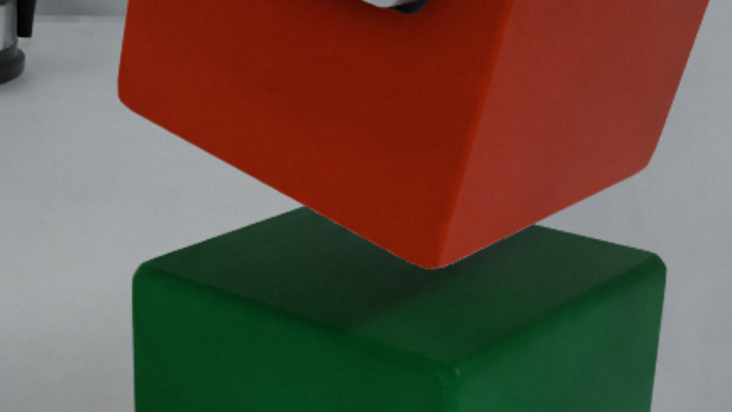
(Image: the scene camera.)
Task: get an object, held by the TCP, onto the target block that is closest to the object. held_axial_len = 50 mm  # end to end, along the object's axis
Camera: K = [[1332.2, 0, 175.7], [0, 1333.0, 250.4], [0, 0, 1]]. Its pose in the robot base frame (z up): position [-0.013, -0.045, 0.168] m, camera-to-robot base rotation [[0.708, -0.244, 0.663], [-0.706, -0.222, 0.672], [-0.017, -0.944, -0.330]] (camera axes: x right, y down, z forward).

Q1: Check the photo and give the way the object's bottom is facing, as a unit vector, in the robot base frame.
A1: [0.01, 0.24, -0.97]
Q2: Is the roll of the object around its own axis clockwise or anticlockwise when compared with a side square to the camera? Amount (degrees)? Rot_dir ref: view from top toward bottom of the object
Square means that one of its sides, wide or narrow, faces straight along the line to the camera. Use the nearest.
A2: Clockwise, 31°
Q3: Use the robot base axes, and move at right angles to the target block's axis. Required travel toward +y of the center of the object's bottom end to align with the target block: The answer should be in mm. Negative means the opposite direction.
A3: -3
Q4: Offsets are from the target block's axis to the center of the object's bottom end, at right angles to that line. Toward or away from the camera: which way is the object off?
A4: Away from the camera
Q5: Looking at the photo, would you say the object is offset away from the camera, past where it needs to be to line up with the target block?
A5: Yes
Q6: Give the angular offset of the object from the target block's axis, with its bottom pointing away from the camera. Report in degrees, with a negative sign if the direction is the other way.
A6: 9
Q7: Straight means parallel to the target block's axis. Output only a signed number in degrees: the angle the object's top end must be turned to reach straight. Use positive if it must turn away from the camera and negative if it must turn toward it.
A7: 9
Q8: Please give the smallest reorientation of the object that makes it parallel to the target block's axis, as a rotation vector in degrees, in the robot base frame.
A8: [-14, 1, 0]
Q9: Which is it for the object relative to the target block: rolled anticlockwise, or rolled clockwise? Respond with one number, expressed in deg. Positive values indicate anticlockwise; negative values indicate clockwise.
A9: 1
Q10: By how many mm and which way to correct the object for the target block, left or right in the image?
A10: 2 mm right
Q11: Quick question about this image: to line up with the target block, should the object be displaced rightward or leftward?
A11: It should be displaced rightward.
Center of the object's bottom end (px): x=385, y=137
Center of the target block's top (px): x=399, y=257
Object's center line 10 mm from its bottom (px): x=403, y=63
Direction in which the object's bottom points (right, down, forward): [-0.14, 0.86, 0.49]
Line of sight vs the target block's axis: 71°
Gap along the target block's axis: 15 mm
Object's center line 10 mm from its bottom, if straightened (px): x=388, y=58
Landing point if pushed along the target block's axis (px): x=381, y=251
